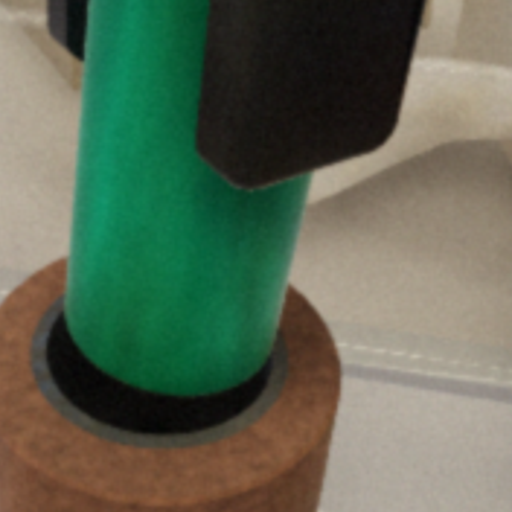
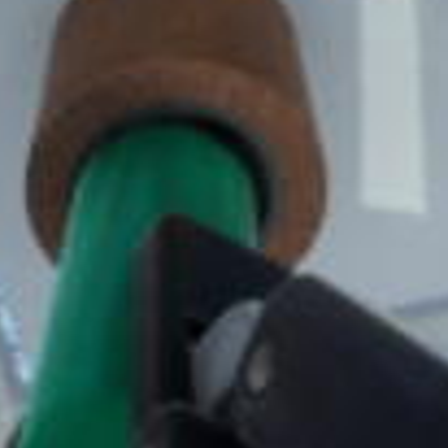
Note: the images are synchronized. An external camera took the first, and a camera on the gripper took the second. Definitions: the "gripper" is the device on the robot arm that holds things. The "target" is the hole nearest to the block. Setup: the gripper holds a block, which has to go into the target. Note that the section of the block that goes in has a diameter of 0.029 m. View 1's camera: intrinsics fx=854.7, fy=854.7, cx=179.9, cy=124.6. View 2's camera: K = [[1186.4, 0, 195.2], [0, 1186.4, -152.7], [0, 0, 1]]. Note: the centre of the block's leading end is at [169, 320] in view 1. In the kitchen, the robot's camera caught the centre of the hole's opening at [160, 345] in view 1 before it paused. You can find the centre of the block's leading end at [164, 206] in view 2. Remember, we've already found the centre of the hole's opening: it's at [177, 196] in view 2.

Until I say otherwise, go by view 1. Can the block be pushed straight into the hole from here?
No. Swing the block's back end 5 deg left, pivoting on its leading end. Move the block 1.0 mm left and 1.8 mm closer to the camera. Then push it straight in.
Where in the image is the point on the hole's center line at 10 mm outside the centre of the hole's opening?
[163, 287]
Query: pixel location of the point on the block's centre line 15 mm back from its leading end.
[185, 229]
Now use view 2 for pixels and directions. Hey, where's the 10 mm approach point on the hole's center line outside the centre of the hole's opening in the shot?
[177, 235]
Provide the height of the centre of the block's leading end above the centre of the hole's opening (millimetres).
2.9
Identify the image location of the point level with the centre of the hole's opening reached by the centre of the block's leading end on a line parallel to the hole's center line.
[164, 195]
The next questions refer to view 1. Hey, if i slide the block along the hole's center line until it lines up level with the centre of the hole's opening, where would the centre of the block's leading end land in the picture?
[168, 337]
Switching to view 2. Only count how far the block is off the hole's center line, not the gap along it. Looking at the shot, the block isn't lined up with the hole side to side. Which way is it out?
Left
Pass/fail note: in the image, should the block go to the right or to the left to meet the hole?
To the right
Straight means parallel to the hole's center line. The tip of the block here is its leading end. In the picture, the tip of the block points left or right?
right
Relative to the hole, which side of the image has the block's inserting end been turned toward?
Right
